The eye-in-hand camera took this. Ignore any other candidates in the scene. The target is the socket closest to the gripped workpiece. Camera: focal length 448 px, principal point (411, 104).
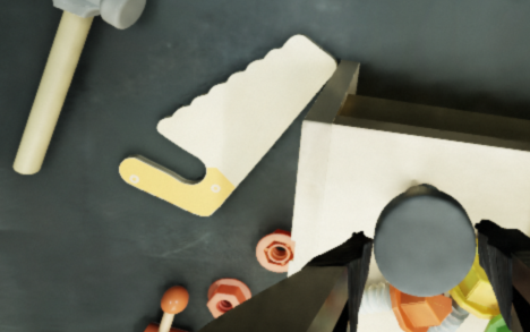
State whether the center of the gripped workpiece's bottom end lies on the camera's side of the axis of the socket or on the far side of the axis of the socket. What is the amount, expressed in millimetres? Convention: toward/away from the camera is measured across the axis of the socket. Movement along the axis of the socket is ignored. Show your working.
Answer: Leading end at (417, 201), socket at (424, 200)
Gap along the axis ≈ 4.5 mm
Pushed straight in, it lands at (417, 195)
Its miss has a component of 5.0 px towards the camera
Scale that way ≈ 2.01 px/mm
Offset = 5.0 / 2.01 = 2.5 mm
=> 2.5 mm to the camera's side
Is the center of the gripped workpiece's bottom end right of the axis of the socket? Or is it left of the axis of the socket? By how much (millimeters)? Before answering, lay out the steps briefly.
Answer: Leading end at (417, 201), socket at (424, 200)
Gap along the axis ≈ 4.5 mm
Pushed straight in, it lands at (417, 195)
Its miss has a component of 6.4 px left
Scale that way ≈ 2.27 px/mm
Offset = 6.4 / 2.27 = 2.8 mm
=> 2.8 mm left
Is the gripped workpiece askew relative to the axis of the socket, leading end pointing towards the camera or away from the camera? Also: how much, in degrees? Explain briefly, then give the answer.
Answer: If it were straight, the gripped workpiece would be seen about 30° from end-on
It's seen about 15° from end-on
Its tail end leans 30 - 15 = 15° towards the camera, so its leading end points away from the camera
=> 15° away
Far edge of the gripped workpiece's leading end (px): (419, 217)
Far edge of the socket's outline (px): (426, 216)
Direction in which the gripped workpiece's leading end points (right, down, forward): [-0.03, -0.04, 1.00]
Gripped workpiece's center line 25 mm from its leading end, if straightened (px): (421, 235)
